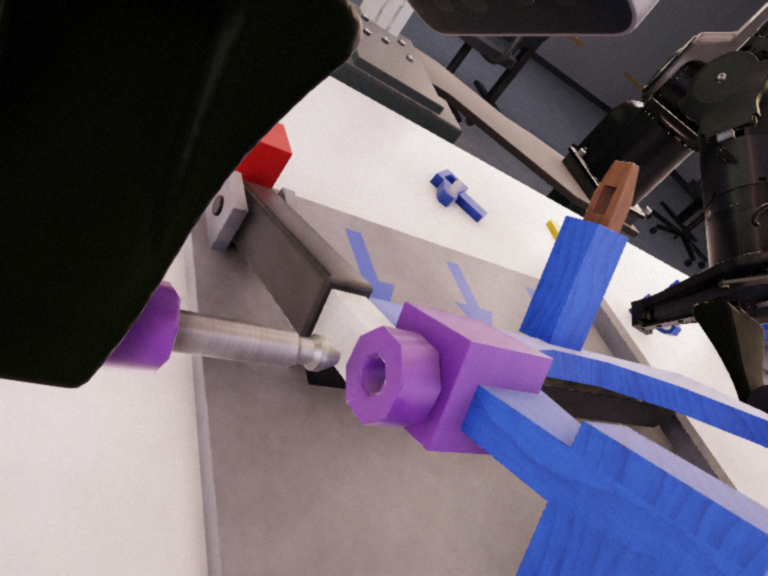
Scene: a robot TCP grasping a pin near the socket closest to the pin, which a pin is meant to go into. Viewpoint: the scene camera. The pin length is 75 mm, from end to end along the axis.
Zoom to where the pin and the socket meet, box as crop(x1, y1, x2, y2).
crop(220, 200, 490, 470)
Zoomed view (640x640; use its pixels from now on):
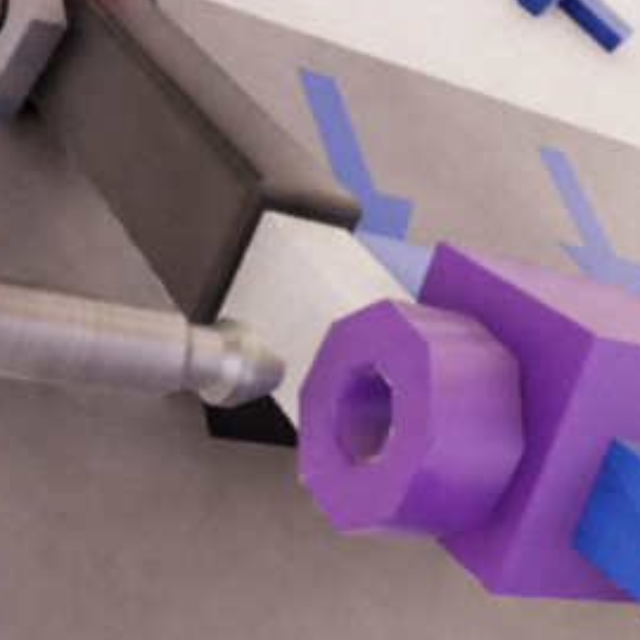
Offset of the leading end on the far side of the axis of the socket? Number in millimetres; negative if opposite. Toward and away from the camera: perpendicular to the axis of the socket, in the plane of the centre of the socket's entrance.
-2
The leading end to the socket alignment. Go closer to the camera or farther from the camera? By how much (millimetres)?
2 mm farther
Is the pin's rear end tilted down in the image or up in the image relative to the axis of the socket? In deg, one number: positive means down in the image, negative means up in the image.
-1
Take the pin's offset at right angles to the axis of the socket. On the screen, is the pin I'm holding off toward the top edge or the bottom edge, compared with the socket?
top
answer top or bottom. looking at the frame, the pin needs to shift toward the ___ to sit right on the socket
bottom
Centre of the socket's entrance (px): [360, 413]
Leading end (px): [275, 369]
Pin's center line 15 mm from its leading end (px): [131, 346]
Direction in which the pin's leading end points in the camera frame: [0.79, 0.20, 0.58]
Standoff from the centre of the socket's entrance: 12 mm
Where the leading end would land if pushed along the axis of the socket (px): [376, 383]
